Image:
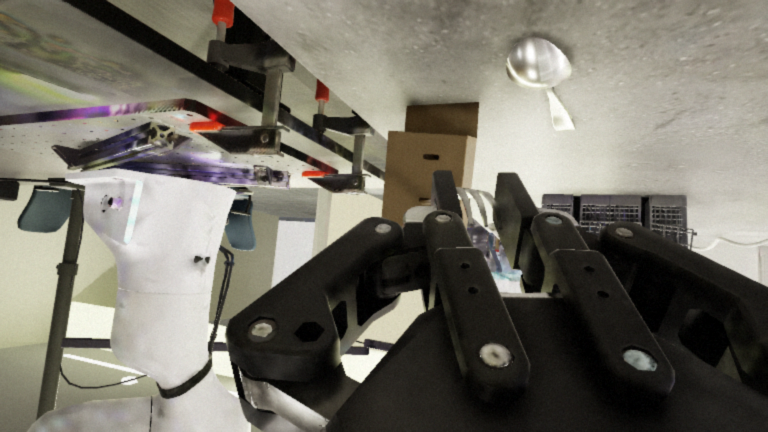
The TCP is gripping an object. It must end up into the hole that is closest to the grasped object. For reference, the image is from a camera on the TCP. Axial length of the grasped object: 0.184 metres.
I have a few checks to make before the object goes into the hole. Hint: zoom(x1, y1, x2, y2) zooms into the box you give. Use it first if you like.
zoom(380, 160, 480, 260)
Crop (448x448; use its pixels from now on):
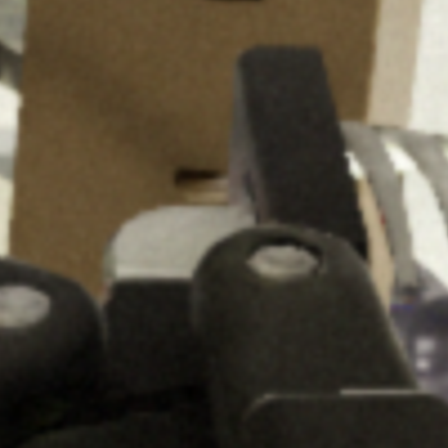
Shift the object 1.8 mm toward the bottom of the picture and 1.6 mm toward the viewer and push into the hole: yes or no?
No. That move goes the wrong way. Tilt the object's back end 24° away from the viewer, pivoting on its leading end. Shift the object 1.8 mm toward the top of the picture and 1.6 mm toward the viewer. Then push it straight in.
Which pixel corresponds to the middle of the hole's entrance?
(209, 184)
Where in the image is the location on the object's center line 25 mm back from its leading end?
(220, 191)
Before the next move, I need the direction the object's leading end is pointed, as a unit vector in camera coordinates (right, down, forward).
[-0.02, 0.01, 1.00]
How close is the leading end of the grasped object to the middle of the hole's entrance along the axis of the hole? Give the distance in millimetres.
Can't tell exactly at this size: roughly 0 to 18 mm. A closer look would help.
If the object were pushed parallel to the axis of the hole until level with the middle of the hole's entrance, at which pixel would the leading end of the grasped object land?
(204, 196)
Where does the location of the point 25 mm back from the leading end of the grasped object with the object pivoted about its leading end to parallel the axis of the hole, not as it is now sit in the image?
(159, 210)
